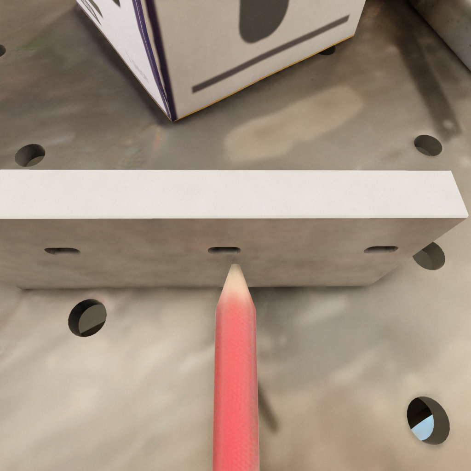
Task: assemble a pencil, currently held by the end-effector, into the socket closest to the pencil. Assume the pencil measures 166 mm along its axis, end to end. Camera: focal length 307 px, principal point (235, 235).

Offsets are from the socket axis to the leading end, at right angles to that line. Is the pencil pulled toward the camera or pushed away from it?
pushed
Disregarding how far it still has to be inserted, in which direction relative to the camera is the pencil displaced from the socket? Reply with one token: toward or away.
away
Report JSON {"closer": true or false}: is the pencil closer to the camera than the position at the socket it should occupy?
{"closer": false}
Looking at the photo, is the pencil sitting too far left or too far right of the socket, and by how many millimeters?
Too far right, 3.6 mm
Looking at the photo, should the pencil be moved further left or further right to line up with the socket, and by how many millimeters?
Further left, 3.6 mm
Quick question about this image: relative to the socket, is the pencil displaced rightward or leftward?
It's displaced rightward.
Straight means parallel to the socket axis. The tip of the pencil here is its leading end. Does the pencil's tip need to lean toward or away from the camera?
It needs to lean away from the camera.
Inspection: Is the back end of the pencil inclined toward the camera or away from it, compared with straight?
The back end is inclined 7° away from the camera.
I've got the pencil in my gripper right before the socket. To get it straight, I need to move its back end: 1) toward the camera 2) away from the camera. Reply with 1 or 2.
1
